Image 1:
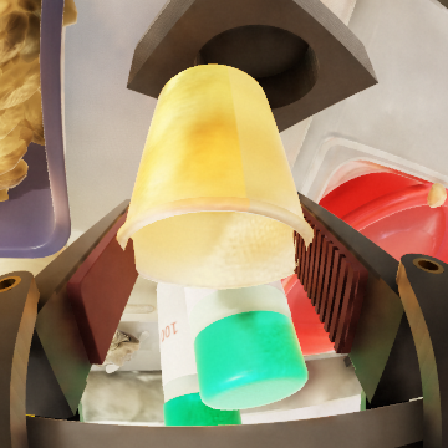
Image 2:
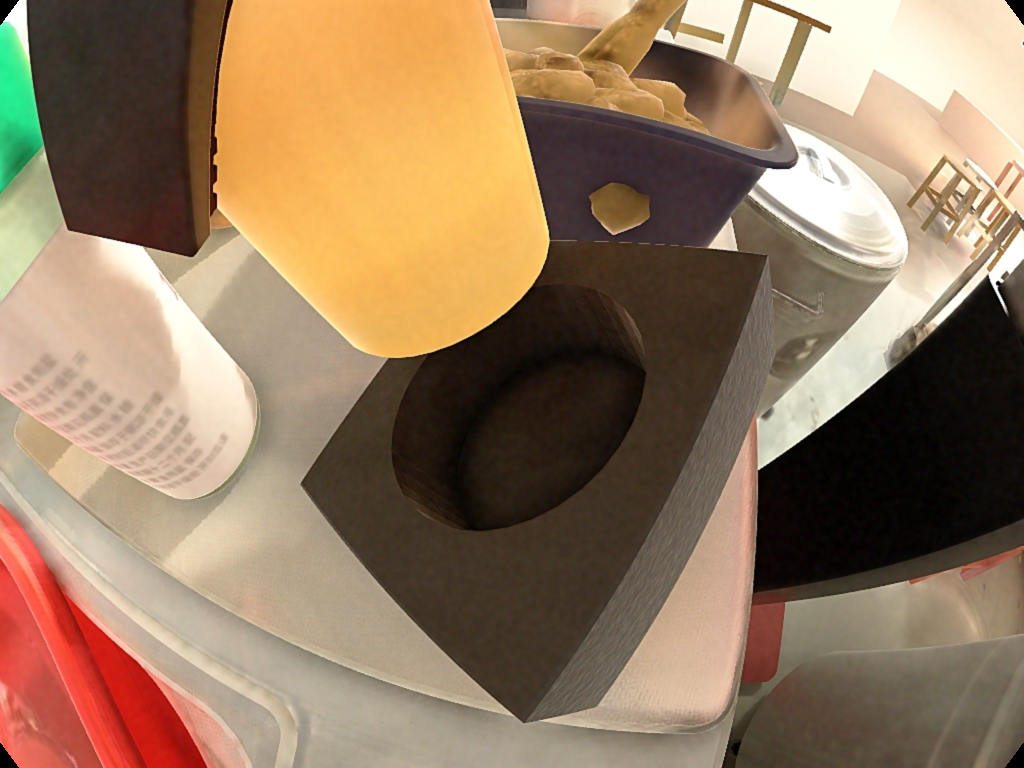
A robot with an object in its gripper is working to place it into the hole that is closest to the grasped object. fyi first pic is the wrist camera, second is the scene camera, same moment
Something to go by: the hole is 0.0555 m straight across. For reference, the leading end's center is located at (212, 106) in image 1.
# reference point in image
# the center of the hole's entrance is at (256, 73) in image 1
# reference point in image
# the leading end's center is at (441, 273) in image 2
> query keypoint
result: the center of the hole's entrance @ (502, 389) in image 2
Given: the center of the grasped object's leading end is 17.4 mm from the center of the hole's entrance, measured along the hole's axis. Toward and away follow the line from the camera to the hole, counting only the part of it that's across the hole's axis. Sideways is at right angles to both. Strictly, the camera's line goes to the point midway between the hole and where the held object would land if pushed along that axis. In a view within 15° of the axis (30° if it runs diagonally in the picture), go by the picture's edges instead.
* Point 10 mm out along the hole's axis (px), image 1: (258, 88)
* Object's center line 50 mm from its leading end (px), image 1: (214, 201)
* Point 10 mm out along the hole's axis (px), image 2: (473, 358)
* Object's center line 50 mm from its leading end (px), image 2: (315, 47)
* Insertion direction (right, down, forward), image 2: [0.48, 0.56, 0.68]
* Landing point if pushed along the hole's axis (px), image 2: (486, 327)
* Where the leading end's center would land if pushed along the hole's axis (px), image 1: (212, 78)

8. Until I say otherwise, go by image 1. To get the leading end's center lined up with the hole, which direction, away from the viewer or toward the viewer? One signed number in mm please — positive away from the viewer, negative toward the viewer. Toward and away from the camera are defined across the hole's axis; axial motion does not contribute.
-3.3

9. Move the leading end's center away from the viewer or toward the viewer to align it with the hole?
Toward

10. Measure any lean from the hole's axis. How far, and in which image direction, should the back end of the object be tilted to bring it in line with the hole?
2° to the left

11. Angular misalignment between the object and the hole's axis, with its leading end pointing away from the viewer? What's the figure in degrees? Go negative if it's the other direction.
10

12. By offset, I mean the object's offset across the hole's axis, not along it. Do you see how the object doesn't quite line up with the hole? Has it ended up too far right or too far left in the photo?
It's ended up too far left.

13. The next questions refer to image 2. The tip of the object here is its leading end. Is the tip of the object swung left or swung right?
It's swung left.

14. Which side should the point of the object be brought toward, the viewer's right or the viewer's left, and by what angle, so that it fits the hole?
The viewer's right, 8°
